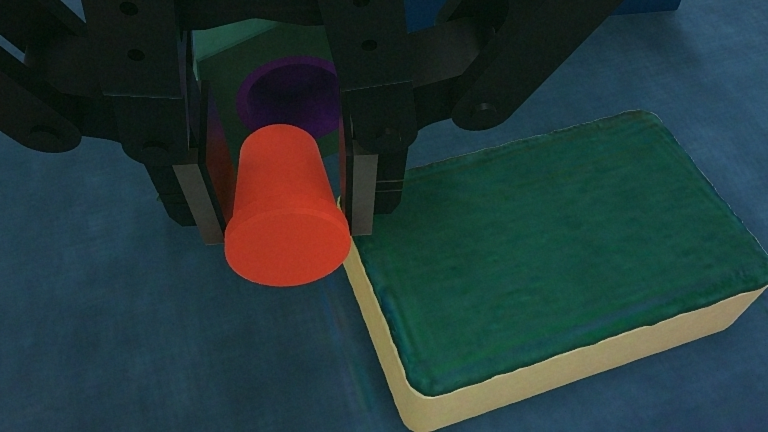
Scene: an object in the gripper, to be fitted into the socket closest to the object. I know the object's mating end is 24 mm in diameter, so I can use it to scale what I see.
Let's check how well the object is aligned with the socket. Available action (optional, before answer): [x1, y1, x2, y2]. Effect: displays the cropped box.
[110, 10, 410, 310]
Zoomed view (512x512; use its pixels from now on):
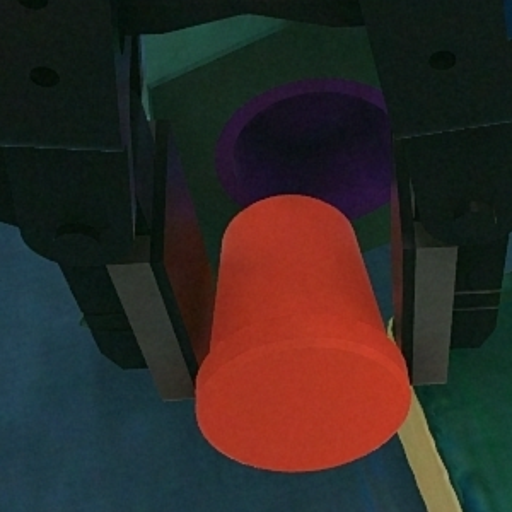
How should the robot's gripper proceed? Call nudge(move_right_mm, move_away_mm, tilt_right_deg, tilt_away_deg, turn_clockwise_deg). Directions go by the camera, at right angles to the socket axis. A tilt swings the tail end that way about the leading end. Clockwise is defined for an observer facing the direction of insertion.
nudge(6.6, -2.1, 1, 5, 0)
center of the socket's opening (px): (318, 157)
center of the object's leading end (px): (289, 241)
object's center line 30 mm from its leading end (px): (303, 390)
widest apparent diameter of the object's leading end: 133 px
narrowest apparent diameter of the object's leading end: 96 px
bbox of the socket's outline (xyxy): [232, 92, 402, 215]
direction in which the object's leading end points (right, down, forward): [-0.17, -0.75, 0.64]
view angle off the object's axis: 44 degrees
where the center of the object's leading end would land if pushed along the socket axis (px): (279, 171)
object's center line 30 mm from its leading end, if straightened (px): (311, 400)
